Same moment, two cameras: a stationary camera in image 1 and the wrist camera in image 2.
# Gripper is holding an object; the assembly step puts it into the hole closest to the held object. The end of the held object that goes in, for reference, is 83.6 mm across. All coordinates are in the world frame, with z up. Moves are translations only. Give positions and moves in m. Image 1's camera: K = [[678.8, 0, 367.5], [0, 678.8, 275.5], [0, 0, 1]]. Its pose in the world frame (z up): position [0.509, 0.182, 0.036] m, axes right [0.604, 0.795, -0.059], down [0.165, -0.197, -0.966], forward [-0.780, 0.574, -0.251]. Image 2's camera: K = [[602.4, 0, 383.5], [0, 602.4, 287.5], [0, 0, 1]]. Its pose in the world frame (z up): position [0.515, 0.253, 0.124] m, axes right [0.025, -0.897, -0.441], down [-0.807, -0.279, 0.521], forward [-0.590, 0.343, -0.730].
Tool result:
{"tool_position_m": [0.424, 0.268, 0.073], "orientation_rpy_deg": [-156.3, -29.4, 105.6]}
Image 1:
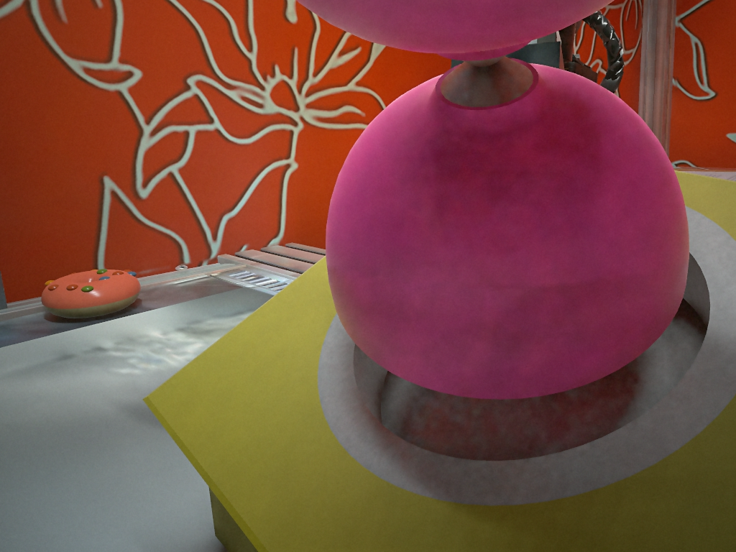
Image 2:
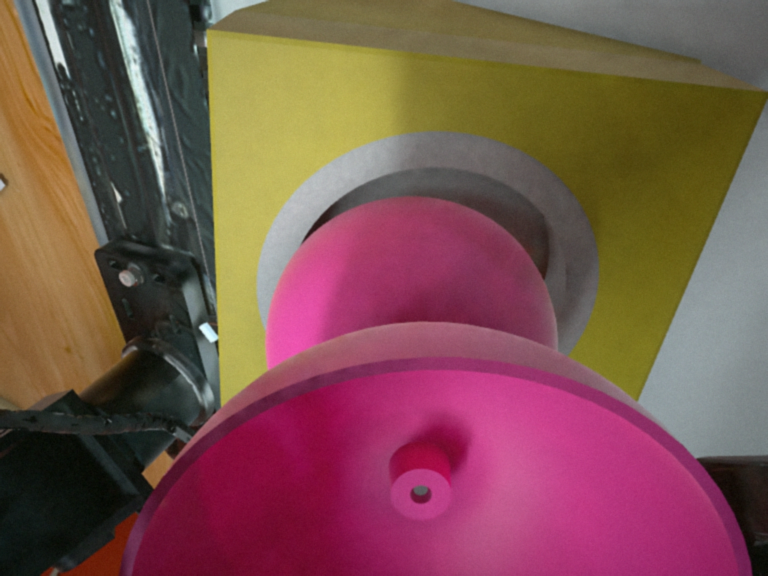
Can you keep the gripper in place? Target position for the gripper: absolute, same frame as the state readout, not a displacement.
[0.424, 0.268, 0.073]
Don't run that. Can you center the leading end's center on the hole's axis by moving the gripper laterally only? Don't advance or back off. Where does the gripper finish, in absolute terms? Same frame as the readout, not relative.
[0.430, 0.263, 0.070]
